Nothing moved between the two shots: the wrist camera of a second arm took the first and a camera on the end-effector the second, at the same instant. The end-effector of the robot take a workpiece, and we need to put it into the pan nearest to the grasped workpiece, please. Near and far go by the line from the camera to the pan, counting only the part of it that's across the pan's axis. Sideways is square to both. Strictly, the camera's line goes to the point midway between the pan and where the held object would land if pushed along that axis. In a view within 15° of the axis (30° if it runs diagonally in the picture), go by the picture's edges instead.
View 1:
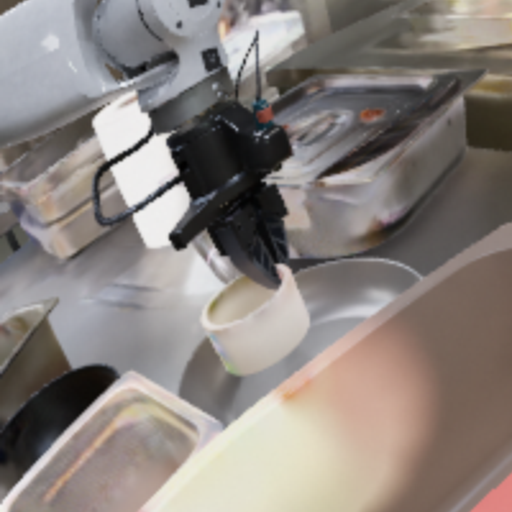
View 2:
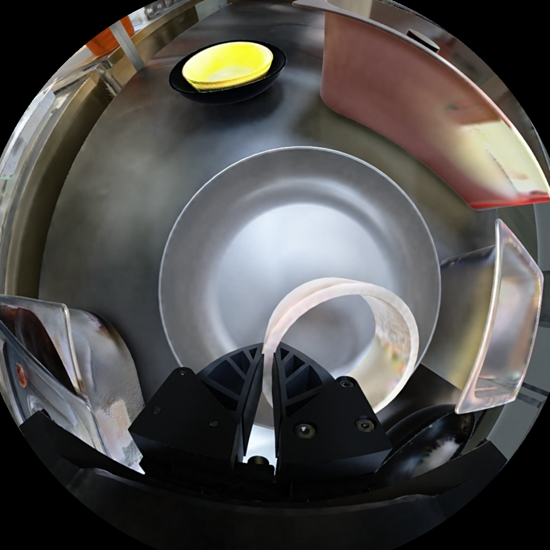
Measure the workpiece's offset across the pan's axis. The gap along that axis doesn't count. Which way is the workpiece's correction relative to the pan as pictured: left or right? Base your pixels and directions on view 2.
Left
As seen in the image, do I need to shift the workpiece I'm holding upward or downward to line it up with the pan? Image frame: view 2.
upward
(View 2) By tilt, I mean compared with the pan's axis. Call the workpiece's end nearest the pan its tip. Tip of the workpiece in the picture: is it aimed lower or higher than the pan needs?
higher
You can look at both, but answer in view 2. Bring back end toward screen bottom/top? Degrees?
Toward screen top, 3°
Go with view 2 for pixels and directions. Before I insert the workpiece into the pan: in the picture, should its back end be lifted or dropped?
Lifted
